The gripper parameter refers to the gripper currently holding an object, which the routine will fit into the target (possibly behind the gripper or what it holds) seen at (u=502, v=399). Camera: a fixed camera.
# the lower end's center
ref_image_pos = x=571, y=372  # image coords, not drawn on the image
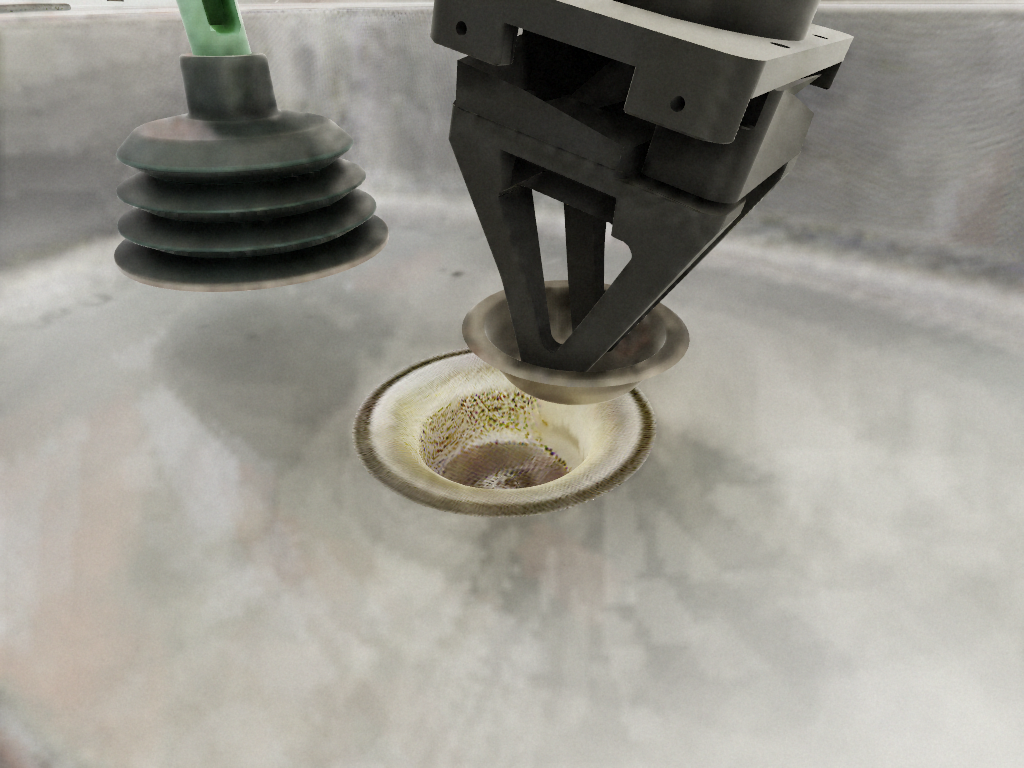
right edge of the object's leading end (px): x=635, y=374
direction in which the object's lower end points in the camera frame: [-0.01, 0.84, 0.54]
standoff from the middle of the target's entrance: 0.003 m
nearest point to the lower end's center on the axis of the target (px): x=502, y=390
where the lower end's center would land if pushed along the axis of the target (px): x=570, y=381
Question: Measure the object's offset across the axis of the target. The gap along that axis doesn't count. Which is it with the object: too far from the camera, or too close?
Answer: Too far from the camera, 12 mm.
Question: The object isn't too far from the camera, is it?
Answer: Yes, it is.
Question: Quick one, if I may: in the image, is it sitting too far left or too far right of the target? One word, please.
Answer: right
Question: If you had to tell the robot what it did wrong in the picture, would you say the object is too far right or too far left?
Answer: I'd say it's too far right.
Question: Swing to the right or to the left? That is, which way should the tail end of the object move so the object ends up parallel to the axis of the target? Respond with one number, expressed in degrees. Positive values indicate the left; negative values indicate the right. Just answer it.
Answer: 1.4
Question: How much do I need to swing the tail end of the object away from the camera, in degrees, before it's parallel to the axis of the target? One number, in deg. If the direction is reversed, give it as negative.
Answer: 1.3
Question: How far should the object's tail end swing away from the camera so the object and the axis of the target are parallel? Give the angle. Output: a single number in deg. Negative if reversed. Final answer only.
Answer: 1.3
